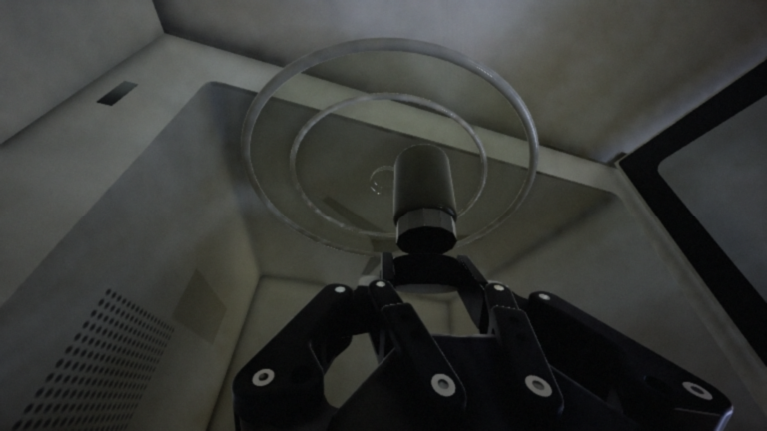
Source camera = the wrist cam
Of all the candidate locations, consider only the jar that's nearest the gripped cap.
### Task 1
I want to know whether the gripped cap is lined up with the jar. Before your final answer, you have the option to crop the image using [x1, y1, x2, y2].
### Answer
[370, 190, 500, 320]
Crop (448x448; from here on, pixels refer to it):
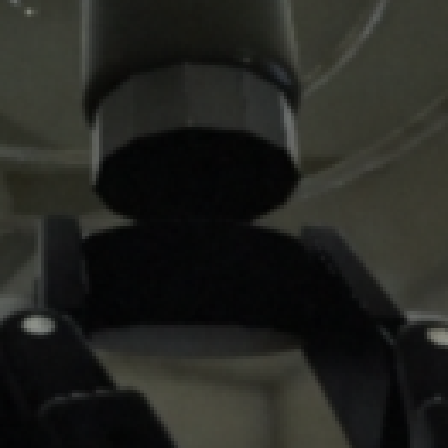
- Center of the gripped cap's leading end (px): [187, 248]
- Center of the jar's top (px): [195, 183]
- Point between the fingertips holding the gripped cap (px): [181, 274]
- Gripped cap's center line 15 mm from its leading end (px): [190, 331]
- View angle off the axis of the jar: 59.5°
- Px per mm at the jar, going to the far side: 2.8
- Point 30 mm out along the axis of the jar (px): [206, 344]
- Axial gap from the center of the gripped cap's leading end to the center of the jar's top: 7.9 mm
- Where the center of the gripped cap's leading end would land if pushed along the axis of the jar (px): [185, 210]
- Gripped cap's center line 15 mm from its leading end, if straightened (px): [192, 326]

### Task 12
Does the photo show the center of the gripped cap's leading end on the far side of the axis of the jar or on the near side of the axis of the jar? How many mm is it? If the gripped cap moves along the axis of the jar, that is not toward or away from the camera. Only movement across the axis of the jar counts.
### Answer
Far side, 9.9 mm

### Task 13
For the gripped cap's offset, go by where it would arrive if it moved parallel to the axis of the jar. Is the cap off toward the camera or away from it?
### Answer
away

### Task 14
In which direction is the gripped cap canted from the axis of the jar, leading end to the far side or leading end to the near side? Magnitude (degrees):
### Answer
Near side, 12.4°

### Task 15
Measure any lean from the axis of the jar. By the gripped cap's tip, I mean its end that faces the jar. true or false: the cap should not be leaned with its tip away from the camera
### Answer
false
